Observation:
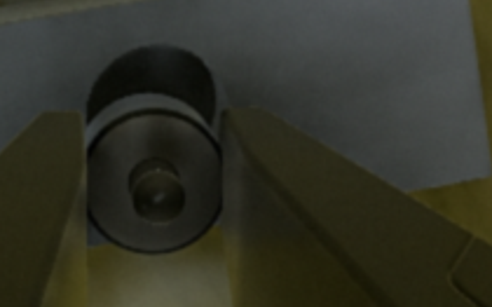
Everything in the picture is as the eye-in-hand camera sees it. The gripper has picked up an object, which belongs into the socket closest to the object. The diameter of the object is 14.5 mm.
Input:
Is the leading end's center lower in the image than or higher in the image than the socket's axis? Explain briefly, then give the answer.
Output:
Leading end at (147, 161), socket at (158, 116)
Gap along the axis ≈ 2.5 mm
Pushed straight in, it lands at (144, 155)
Its miss has a component of 38.4 px down in the image
Scale that way ≈ 9.31 px/mm
Offset = 38.4 / 9.31 = 4.1 mm
So: Lower
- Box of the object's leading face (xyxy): [77, 92, 216, 228]
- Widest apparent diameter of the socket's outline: 144 px
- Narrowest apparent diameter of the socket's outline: 141 px
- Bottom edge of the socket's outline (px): (157, 188)
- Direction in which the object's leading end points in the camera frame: [-0.03, -0.09, 1.00]
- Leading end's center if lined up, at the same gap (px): (160, 121)
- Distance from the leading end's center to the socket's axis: 4.4 mm
